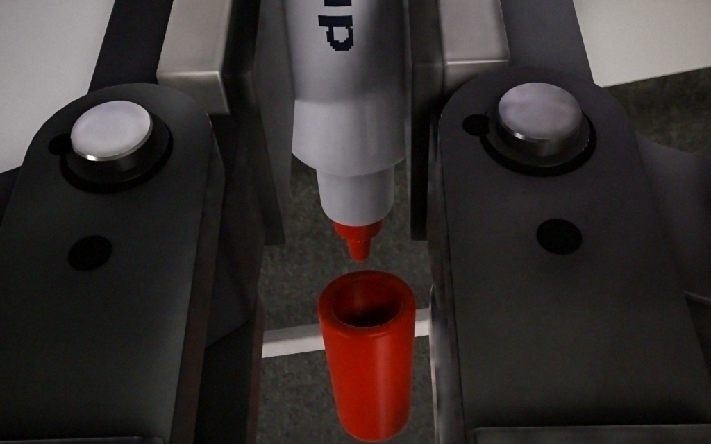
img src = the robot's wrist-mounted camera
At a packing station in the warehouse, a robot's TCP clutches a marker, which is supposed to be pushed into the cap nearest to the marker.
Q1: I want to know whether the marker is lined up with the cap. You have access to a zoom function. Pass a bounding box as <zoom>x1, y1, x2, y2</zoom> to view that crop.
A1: <zoom>170, 64, 550, 444</zoom>
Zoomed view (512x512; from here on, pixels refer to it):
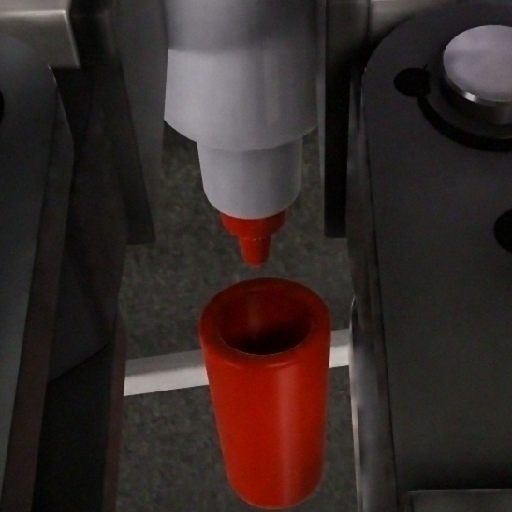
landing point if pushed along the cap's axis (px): (261, 333)
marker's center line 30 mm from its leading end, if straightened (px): (239, 24)
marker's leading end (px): (257, 267)
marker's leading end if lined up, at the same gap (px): (259, 252)
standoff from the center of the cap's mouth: 10.0 mm
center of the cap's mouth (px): (264, 317)
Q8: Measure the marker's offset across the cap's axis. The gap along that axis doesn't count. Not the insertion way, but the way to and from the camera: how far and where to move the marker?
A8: 2.6 mm farther from the camera
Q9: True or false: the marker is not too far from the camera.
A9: True
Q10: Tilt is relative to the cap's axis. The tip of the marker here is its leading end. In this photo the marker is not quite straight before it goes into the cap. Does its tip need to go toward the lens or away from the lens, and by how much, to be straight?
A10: Toward the lens, 7°
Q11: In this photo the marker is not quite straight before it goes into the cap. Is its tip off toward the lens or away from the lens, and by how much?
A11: Away from the lens, 7°
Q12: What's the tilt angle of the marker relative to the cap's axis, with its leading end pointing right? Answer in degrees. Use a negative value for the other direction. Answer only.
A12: -1
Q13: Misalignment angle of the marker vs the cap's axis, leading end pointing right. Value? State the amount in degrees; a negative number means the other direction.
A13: -1
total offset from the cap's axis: 2.7 mm
